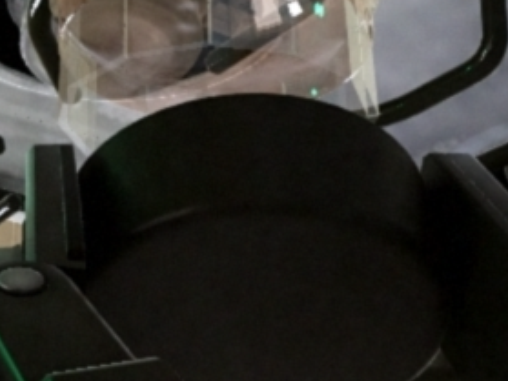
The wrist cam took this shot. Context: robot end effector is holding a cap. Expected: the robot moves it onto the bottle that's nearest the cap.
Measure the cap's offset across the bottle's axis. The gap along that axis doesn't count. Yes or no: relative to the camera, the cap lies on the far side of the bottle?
Yes
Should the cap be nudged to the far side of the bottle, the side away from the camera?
No
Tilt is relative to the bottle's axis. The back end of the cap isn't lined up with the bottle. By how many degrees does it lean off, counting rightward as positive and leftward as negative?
+4°
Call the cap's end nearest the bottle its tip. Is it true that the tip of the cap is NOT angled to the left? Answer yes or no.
no
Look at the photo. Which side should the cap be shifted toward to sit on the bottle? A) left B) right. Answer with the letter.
A
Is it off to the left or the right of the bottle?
right
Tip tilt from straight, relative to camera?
18° away from the camera.
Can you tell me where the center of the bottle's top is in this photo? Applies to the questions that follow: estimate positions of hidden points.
x=213, y=120
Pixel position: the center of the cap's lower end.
x=240, y=220
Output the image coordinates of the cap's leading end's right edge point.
x=426, y=211
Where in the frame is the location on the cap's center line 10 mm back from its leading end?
x=247, y=276
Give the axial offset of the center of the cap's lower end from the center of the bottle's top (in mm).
11.3
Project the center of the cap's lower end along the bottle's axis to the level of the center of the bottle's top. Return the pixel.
x=237, y=147
